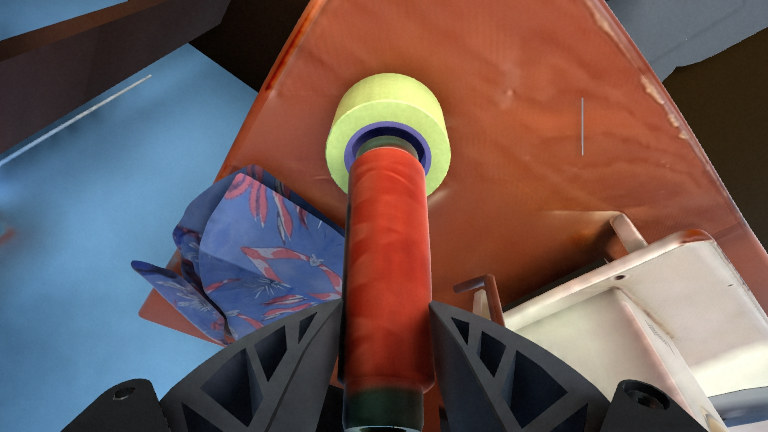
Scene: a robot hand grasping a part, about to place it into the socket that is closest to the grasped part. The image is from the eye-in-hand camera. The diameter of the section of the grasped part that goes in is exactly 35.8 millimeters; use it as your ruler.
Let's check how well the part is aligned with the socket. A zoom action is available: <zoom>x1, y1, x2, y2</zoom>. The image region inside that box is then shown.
<zoom>160, 2, 590, 432</zoom>
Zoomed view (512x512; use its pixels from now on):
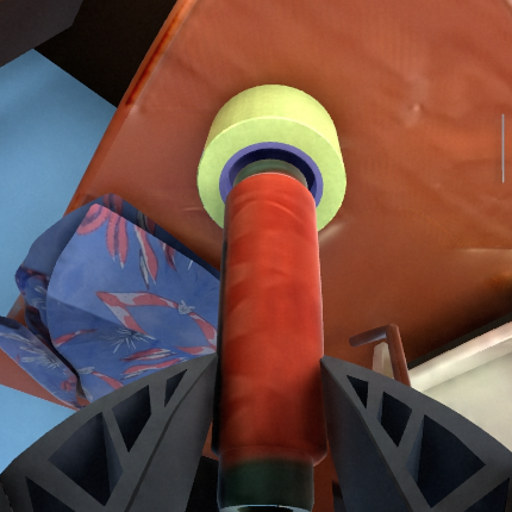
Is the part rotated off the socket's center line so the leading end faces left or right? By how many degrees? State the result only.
Left, 1°
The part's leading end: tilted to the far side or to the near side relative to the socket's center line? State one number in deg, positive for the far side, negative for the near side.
-7
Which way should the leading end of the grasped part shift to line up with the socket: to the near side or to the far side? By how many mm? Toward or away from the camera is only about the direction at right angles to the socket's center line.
Far side, 2.2 mm
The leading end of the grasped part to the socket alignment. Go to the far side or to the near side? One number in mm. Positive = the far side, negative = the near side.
2.2
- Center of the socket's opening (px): (270, 189)
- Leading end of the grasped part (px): (270, 190)
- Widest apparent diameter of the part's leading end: 74 px
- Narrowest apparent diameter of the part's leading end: 58 px
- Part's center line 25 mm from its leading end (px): (269, 232)
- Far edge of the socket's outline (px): (269, 225)
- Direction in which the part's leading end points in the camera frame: [0.02, -0.76, 0.65]
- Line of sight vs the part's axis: 40°
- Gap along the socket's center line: 4.0 mm
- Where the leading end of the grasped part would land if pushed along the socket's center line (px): (270, 184)
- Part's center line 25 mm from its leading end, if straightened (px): (268, 226)
